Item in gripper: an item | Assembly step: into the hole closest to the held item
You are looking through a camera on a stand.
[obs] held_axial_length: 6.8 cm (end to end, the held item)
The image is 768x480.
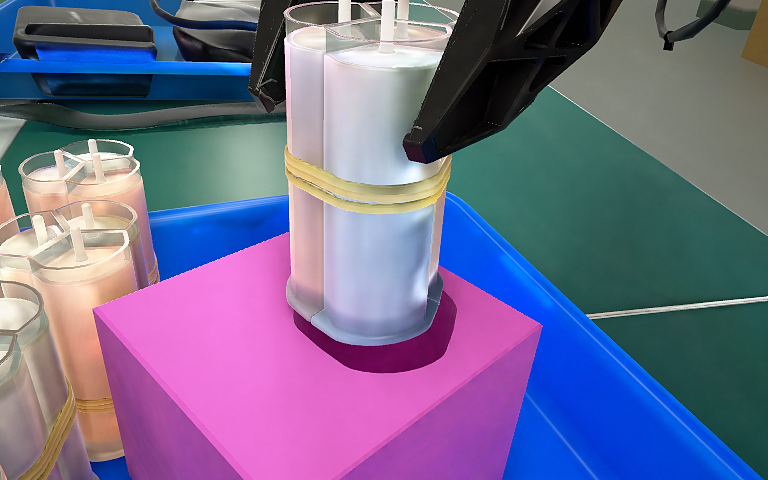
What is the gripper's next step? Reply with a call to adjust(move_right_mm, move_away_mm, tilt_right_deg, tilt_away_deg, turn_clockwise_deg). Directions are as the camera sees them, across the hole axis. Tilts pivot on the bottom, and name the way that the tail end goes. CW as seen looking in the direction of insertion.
adjust(3.0, -6.1, 1, 1, 0)

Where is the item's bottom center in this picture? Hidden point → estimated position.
[367, 292]

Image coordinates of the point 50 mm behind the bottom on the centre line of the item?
[375, 89]

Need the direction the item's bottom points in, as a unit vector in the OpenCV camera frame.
[-0.05, 0.85, 0.53]

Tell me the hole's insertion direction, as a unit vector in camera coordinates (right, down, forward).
[-0.07, 0.85, 0.52]

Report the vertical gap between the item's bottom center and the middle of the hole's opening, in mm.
1 mm

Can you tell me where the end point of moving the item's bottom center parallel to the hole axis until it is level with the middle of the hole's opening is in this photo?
[366, 297]

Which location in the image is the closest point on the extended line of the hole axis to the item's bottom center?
[378, 308]

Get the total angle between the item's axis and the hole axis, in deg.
1.5°
